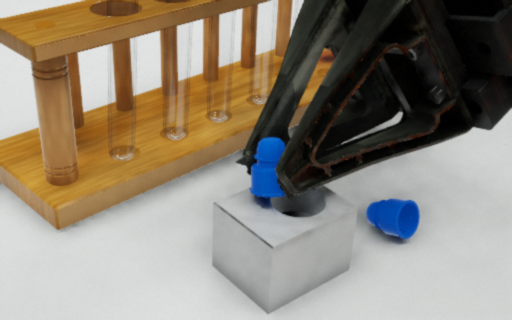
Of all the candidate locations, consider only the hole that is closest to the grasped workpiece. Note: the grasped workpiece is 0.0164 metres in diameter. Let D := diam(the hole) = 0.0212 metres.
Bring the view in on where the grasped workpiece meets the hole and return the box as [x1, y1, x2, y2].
[180, 90, 360, 270]
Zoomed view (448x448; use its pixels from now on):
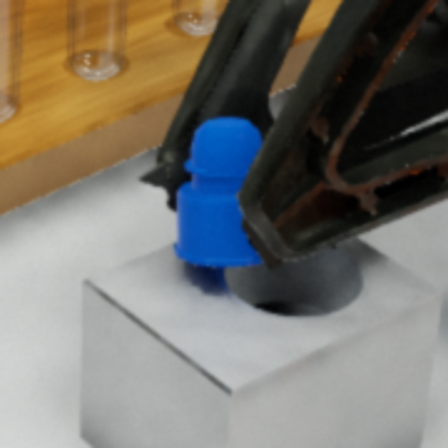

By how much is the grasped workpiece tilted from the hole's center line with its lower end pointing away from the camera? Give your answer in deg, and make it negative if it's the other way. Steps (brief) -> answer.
If it were straight, the grasped workpiece would be seen about 57° from end-on
It's seen about 73° from end-on
Its top leans 73 - 57 = 16° away from the camera, so its lower end points toward the camera
So: -16

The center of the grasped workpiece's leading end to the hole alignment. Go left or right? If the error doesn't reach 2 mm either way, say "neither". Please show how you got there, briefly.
Lower end at (228, 251), hole at (293, 276)
Gap along the axis ≈ 4.0 mm
Pushed straight in, it lands at (227, 273)
Its miss has a component of 66.7 px left
Scale that way ≈ 6.55 px/mm
Offset = 66.7 / 6.55 = 10.2 mm
So: Right

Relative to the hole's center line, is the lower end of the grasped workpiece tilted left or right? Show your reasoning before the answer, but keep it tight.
Lower end at (228, 251)
20 mm back along its center line: (227, 122)
If it were straight, that would be at (236, 136)
The difference has a component of 10.9 px left
At about 6.79 px/mm, that's 10.9 / 6.79 = 1.6 mm
Its top leans asin(1.6 / 20) = 5° that way, so its lower end points right
So: Right

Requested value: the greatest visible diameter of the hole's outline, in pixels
138

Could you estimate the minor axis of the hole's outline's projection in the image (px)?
77

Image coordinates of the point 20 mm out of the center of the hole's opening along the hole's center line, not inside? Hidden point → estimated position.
(303, 163)

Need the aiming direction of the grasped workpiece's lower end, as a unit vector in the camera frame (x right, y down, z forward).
[0.02, 0.97, 0.24]

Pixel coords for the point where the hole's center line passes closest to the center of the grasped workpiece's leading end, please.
(295, 255)
